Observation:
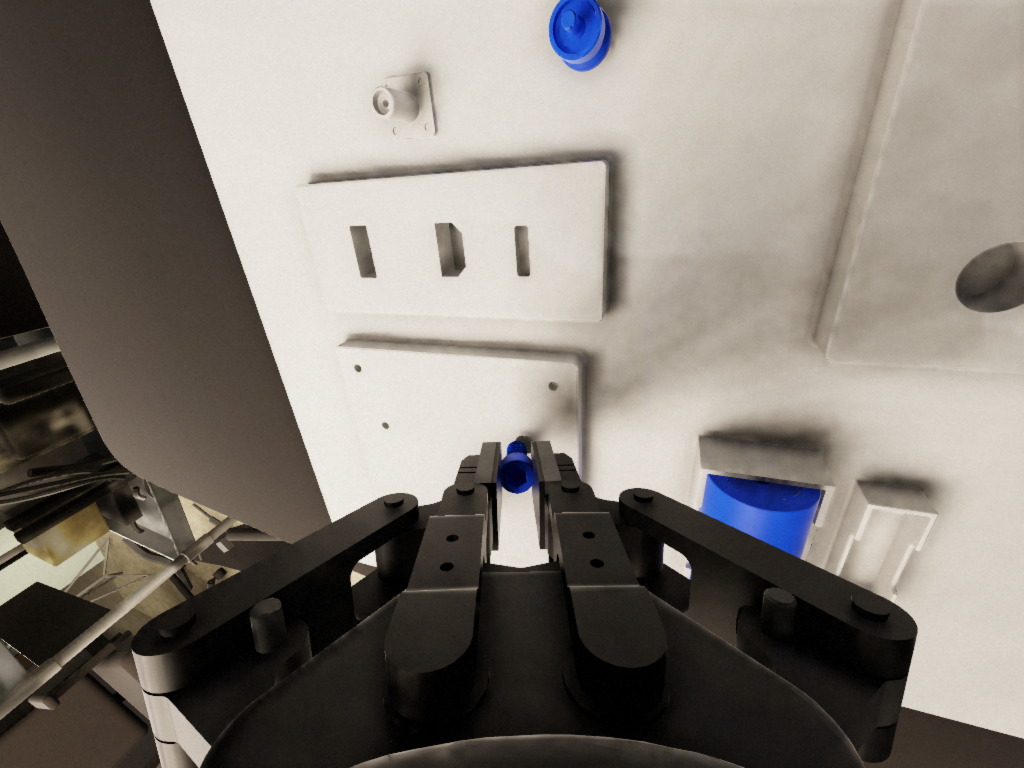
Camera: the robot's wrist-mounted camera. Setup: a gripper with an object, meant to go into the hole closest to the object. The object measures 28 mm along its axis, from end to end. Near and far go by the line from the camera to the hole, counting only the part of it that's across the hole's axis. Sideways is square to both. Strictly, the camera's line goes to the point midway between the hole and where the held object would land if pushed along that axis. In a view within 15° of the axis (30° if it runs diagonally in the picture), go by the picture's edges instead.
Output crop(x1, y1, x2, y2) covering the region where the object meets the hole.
crop(460, 410, 570, 520)
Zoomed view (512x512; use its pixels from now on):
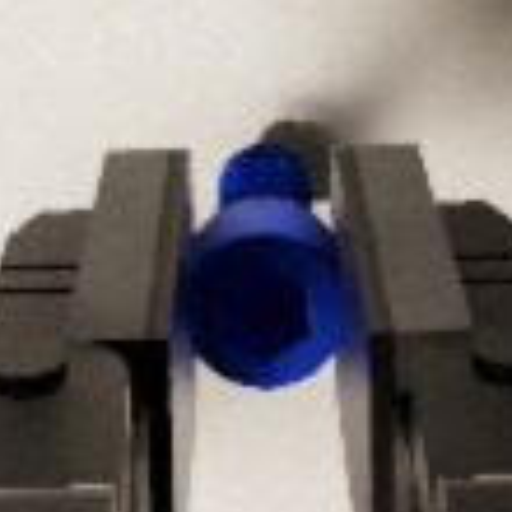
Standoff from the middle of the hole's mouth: 4 mm
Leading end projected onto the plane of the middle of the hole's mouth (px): [278, 158]
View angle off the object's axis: 20 degrees
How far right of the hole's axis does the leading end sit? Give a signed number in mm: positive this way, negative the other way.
-2
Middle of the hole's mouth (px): [302, 161]
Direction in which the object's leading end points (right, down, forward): [0.01, -0.20, 0.98]
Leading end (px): [264, 184]
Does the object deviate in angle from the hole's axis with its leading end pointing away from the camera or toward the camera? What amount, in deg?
Away, 23 degrees
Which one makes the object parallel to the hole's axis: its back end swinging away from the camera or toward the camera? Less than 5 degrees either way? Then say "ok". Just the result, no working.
Away
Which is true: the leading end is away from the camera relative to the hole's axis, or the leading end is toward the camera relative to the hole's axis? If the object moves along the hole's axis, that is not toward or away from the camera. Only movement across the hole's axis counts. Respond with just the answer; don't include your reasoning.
Away
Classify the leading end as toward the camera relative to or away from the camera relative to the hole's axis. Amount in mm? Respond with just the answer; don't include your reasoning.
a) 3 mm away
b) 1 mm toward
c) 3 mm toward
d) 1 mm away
d
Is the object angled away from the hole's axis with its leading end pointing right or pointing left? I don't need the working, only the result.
Left
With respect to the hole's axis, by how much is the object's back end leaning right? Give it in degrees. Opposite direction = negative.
10
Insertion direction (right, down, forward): [0.32, -0.45, 0.83]
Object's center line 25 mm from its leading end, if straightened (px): [164, 365]
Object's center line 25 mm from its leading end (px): [264, 296]
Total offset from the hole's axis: 2 mm
